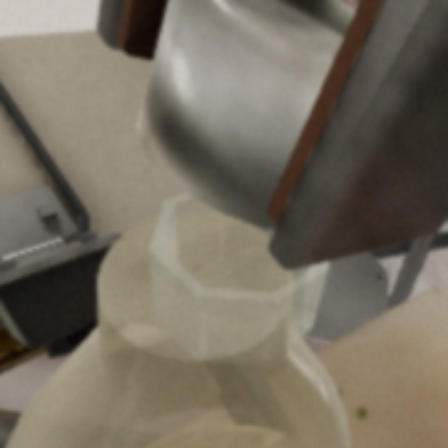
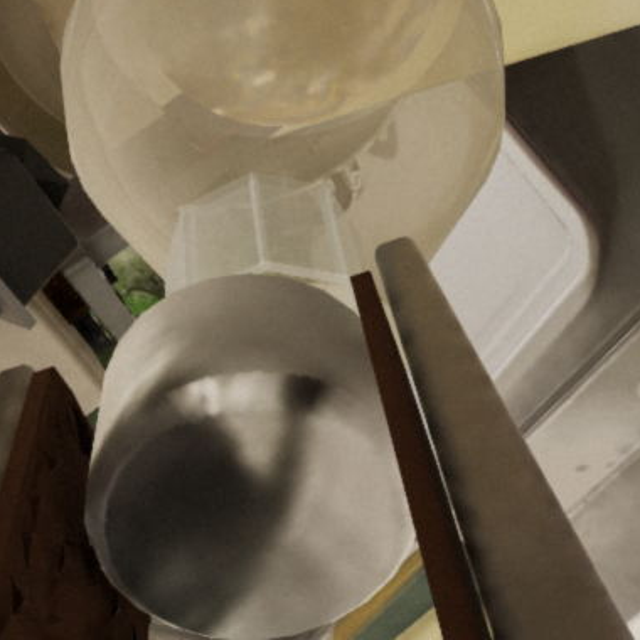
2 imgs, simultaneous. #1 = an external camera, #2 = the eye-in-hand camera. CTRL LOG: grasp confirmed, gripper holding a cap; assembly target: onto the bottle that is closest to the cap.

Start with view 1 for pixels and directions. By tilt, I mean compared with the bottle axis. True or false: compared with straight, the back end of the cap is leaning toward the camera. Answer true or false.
false
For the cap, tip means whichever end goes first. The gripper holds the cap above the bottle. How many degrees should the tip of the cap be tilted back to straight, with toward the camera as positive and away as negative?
-6°
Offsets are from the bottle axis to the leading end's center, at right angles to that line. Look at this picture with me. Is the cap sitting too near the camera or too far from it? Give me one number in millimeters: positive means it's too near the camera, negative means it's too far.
-4.2 mm
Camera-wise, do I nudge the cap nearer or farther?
nearer
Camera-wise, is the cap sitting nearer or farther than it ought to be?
farther
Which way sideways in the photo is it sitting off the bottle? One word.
right
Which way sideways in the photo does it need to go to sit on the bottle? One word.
left
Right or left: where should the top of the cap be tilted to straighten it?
left
